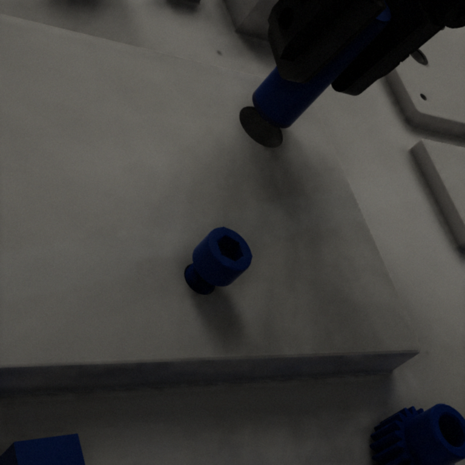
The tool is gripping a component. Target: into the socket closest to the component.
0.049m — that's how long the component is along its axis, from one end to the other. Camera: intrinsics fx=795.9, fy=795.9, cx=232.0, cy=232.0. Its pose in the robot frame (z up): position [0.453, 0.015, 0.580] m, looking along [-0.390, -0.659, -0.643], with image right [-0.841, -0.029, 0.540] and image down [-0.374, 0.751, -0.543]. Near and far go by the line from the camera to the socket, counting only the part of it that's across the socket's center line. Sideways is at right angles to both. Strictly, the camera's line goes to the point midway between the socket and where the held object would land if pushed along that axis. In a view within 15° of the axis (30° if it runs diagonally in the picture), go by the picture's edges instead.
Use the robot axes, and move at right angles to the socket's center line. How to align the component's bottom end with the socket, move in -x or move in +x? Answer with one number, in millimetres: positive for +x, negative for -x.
1.3

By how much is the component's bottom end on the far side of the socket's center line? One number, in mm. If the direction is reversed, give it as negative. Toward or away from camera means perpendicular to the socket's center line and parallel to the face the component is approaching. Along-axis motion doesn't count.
5.5

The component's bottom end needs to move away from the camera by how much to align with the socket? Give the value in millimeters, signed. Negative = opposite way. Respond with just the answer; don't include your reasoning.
-5.5

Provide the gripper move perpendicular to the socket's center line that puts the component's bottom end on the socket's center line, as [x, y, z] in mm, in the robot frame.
[1.3, 5.5, 0.0]

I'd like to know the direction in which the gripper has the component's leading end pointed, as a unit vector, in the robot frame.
[0.00, -0.02, -1.00]

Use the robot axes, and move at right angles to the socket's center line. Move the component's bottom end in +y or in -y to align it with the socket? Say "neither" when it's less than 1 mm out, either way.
+y

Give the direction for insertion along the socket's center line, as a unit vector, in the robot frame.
[0.00, 0.00, -1.00]
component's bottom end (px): [272, 109]
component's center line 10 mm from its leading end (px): [290, 89]
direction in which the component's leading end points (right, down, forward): [-0.54, 0.53, 0.66]
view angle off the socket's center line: 57°
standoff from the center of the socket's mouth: 4.1 mm
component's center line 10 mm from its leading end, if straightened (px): [290, 89]
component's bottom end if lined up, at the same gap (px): [268, 118]
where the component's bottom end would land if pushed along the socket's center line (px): [264, 117]
